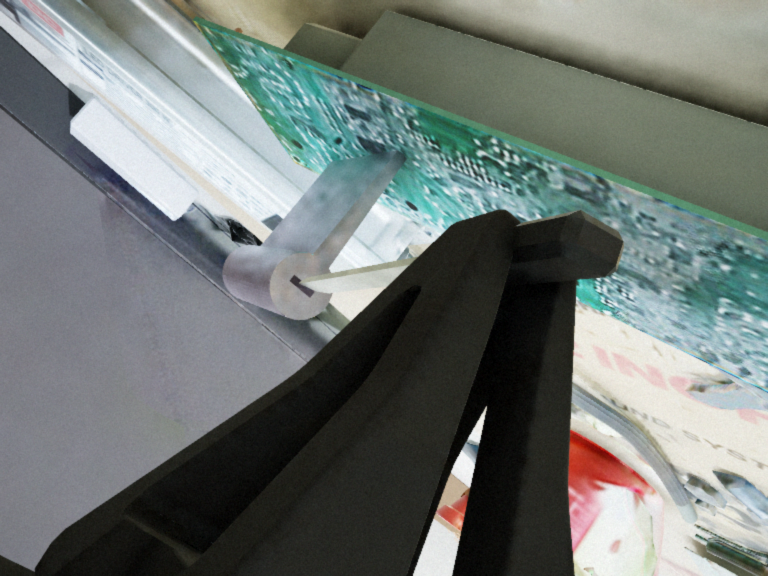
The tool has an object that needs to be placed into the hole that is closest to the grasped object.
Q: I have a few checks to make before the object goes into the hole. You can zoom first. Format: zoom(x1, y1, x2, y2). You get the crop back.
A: zoom(270, 240, 380, 350)
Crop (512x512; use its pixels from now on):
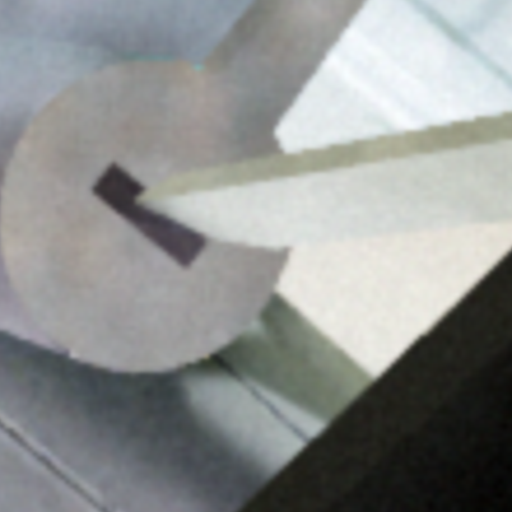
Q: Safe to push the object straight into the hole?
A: No. Tilt the object's tail end 7 degrees toward the bottom of the picture and 4 degrees away from the viewer, pivoting on its leading end. Turn it 14 degrees clockwise, as seen from its tail end. Then slide it straight in.
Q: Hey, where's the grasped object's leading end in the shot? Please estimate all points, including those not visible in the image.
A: (177, 218)
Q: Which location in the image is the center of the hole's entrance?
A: (150, 216)
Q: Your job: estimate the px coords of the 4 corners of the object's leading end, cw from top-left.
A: (135, 194), (223, 234), (219, 242), (131, 203)
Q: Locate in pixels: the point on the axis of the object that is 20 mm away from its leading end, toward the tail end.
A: (303, 199)
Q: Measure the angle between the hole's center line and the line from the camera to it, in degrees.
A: 20
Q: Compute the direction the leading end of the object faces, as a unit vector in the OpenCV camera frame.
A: [-0.40, 0.05, 0.91]
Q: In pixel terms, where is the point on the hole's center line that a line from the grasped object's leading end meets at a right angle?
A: (169, 221)
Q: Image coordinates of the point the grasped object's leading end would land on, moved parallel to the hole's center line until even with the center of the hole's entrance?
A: (158, 213)
